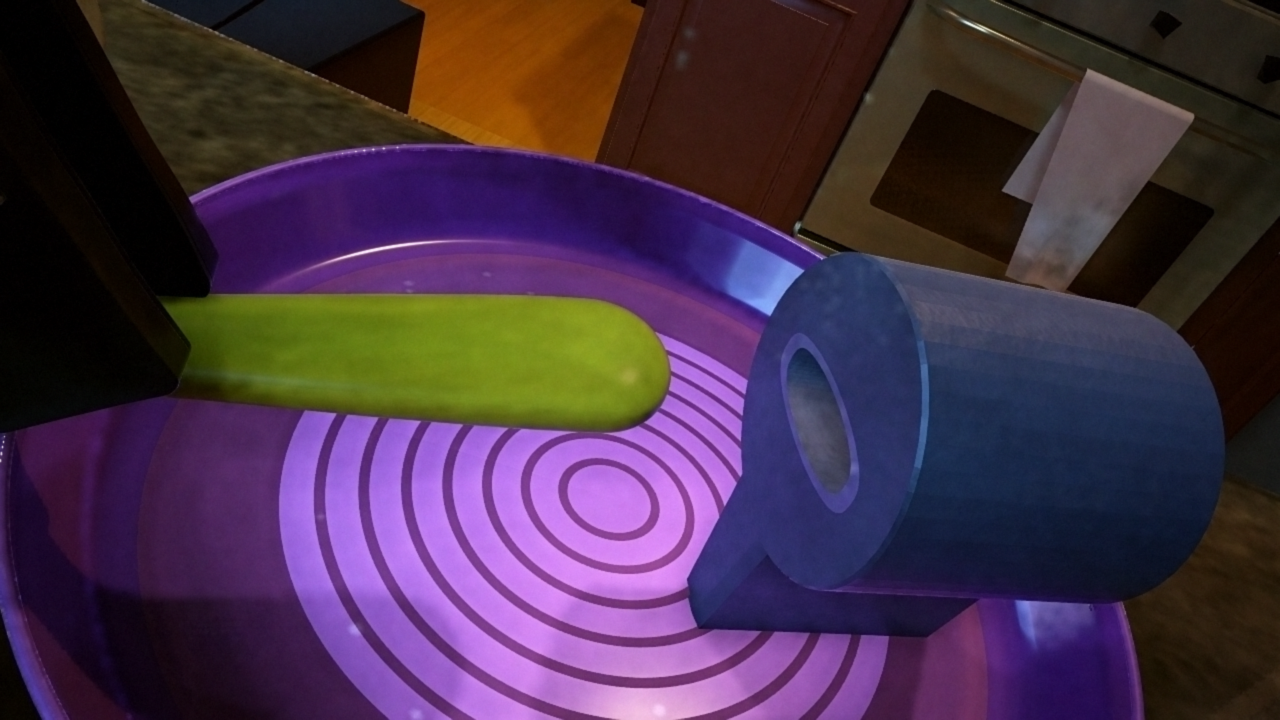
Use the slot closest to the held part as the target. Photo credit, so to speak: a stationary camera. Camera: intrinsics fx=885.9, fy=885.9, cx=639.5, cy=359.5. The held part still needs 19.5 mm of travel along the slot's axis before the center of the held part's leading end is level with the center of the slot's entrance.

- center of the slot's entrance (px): [816, 417]
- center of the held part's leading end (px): [668, 365]
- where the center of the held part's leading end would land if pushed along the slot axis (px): [790, 382]
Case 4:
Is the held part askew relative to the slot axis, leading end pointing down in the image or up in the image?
up
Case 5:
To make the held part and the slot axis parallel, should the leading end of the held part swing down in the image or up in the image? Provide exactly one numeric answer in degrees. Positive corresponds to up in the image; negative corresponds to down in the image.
-4.7
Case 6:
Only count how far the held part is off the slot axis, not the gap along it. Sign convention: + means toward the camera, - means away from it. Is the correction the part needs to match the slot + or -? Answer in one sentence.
The correction is +.
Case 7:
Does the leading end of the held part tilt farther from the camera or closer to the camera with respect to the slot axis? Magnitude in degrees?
3.0 degrees closer
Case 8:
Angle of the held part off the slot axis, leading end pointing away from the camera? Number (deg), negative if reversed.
-3.0
